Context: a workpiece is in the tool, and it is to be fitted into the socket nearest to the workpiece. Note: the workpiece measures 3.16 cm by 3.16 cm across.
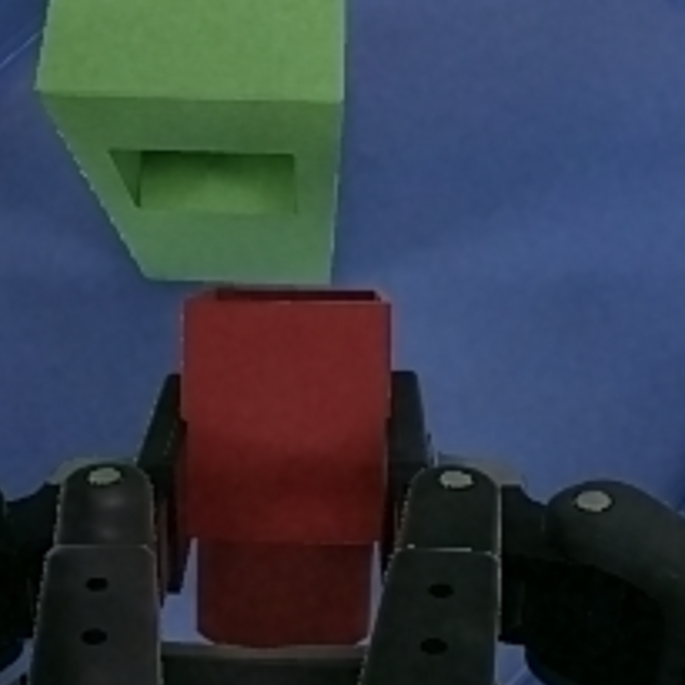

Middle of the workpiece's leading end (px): (291, 294)
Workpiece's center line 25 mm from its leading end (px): (288, 442)
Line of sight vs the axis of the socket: 70°
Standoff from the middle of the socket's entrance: 24 mm
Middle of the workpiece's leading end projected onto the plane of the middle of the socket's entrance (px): (296, 158)
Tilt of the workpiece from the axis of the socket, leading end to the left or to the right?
Left
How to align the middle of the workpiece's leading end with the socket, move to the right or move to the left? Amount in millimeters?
Left, 16 mm
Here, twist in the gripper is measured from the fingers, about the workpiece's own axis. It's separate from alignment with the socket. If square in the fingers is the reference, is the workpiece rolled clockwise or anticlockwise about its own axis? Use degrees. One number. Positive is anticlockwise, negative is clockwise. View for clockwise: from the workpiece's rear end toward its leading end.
+2
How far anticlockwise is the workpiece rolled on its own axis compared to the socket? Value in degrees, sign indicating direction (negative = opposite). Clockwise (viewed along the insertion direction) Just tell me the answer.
+1
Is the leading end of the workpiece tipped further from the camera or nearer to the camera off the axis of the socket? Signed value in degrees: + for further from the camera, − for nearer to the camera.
-17
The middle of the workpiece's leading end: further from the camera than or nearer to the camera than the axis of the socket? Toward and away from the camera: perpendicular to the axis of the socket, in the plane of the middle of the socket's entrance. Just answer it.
Nearer
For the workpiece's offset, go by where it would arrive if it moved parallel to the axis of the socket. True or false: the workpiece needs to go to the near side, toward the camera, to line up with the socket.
False
